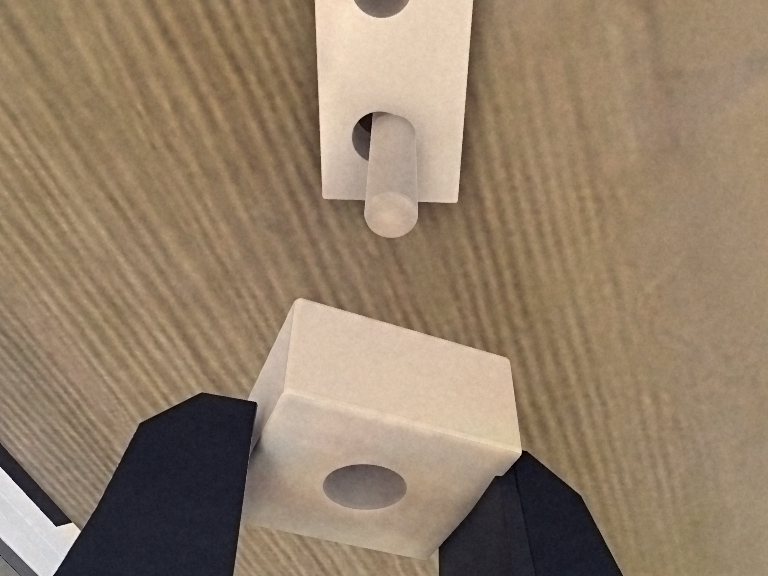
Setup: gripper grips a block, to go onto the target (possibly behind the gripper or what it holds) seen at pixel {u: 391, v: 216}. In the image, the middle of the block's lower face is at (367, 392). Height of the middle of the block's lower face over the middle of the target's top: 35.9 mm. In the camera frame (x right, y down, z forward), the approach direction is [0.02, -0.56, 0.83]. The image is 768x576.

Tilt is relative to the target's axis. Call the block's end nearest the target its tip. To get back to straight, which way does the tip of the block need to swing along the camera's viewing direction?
Away from the camera
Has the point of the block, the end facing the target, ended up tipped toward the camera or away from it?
Toward the camera
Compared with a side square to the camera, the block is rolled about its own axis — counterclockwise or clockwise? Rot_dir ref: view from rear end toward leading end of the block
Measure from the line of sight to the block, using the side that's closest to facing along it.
clockwise
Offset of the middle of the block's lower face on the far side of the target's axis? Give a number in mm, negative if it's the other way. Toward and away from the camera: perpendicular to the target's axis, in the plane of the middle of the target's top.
+7.7
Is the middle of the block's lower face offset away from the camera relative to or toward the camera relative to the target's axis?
away
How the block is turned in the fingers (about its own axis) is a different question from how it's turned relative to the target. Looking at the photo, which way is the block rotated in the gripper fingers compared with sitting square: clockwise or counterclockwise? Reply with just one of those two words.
clockwise
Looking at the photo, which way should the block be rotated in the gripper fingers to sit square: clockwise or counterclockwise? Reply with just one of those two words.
counterclockwise
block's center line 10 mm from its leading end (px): (365, 454)
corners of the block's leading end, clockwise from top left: (293, 293), (514, 356), (424, 470), (234, 425)
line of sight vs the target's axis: 29°
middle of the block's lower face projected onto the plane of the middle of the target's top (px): (374, 255)
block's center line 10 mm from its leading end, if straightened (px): (364, 445)
